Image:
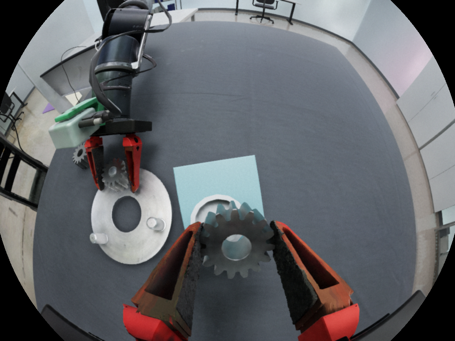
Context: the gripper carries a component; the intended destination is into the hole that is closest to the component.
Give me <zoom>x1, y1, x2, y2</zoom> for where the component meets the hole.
<zoom>150, 150, 290, 290</zoom>
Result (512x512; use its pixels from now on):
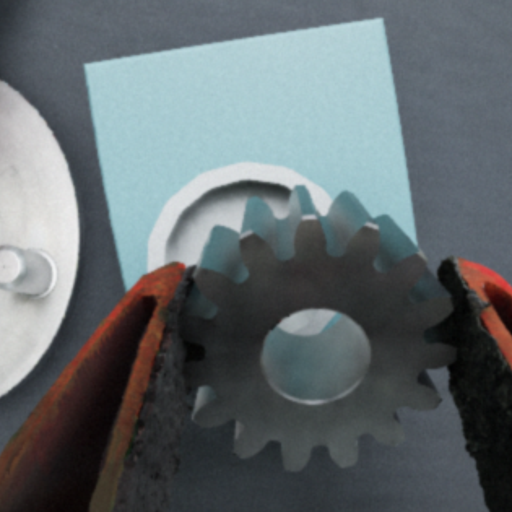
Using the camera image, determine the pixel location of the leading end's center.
(305, 297)
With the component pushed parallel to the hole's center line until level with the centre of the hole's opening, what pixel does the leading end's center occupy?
(276, 239)
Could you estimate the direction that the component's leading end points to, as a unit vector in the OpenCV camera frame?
[-0.02, 0.01, 1.00]
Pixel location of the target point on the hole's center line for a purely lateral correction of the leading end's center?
(270, 333)
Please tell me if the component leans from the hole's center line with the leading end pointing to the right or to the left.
right
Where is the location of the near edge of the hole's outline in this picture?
(221, 184)
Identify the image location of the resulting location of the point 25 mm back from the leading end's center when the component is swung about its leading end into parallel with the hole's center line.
(333, 352)
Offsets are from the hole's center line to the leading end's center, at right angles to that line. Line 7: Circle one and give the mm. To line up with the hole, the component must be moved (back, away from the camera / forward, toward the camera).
Back, away from the camera, 4.3 mm
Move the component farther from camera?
Yes
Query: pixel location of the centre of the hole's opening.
(251, 265)
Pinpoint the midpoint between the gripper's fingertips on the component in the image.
(310, 315)
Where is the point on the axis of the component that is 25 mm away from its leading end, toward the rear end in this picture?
(315, 357)
